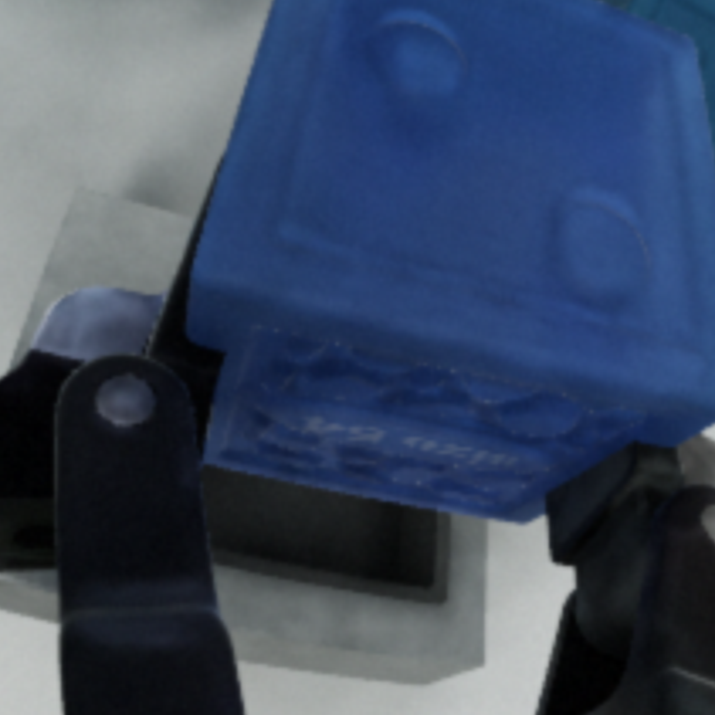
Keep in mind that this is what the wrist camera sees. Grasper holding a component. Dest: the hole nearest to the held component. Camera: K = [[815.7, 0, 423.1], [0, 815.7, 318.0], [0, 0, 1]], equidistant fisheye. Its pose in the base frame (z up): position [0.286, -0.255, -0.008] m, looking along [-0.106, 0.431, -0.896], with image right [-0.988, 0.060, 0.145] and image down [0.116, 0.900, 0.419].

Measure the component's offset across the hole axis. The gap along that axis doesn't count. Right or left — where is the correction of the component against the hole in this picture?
Right
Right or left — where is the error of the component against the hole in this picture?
Left
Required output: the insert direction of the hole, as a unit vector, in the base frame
[0.36, 0.77, -0.53]
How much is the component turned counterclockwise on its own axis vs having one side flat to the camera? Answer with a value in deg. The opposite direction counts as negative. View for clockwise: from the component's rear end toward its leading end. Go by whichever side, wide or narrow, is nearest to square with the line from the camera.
22
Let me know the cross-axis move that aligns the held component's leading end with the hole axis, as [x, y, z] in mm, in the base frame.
[-1.1, 0.2, -0.5]
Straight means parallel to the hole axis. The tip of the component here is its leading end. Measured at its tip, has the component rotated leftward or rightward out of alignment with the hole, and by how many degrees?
Rightward, 5°
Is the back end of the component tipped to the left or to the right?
left
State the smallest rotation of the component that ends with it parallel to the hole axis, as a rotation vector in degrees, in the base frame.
[5, -5, -4]
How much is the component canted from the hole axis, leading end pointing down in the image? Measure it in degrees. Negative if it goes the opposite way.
-6
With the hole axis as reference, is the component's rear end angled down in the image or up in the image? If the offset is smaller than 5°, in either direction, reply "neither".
Down
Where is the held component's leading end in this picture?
(377, 333)
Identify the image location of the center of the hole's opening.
(313, 433)
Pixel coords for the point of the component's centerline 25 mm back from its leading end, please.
(427, 253)
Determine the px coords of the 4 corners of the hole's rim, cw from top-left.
(205, 285), (443, 349), (434, 589), (151, 536)
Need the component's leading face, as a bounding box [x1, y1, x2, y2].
[172, 157, 536, 527]
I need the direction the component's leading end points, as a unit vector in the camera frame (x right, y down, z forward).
[-0.31, 0.43, 0.85]
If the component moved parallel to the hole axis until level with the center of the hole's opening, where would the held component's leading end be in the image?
(307, 434)
